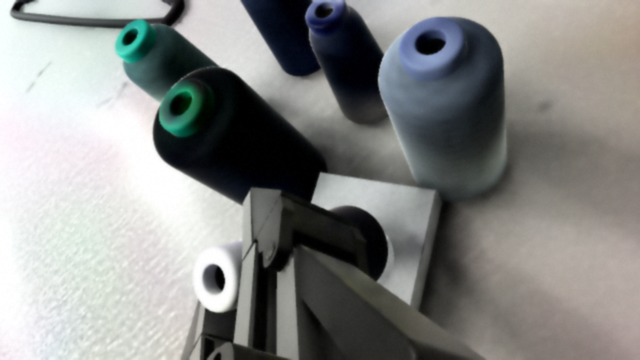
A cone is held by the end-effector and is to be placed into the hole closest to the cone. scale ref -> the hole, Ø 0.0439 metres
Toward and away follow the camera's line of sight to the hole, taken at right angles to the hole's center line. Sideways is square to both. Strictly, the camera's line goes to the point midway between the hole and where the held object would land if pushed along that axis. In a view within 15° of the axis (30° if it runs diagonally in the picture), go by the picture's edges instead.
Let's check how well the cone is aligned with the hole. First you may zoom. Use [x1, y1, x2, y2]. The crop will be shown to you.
[180, 80, 460, 360]
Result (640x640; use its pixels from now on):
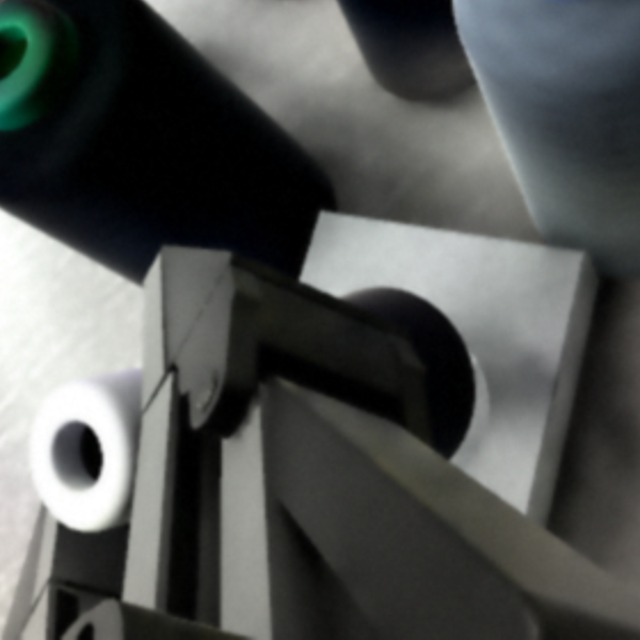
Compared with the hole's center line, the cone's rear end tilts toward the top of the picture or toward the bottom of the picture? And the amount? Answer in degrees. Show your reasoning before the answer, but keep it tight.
Leading end at (387, 383)
50 mm back along its center line: (256, 414)
If it were straight, that would be at (291, 328)
The difference has a component of 92.4 px toward the bottom of the picture
At about 5.91 px/mm, that's 92.4 / 5.91 = 15.6 mm
Its rear end leans asin(15.6 / 50) = 18° that way, so its leading end points toward the top of the picture
So: down, 18°
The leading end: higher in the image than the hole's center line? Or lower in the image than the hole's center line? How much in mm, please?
higher, 3.2 mm
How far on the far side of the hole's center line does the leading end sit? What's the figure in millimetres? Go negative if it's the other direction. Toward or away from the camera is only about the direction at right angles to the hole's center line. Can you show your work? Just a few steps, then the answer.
Leading end at (387, 383), hole at (400, 406)
Gap along the axis ≈ 24.2 mm
Pushed straight in, it lands at (419, 401)
Its miss has a component of 15.1 px to the near side
Scale that way ≈ 3.88 px/mm
Offset = 15.1 / 3.88 = 3.9 mm
So: -3.9
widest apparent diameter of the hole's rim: 180 px
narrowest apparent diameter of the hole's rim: 168 px
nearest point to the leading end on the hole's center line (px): (366, 388)
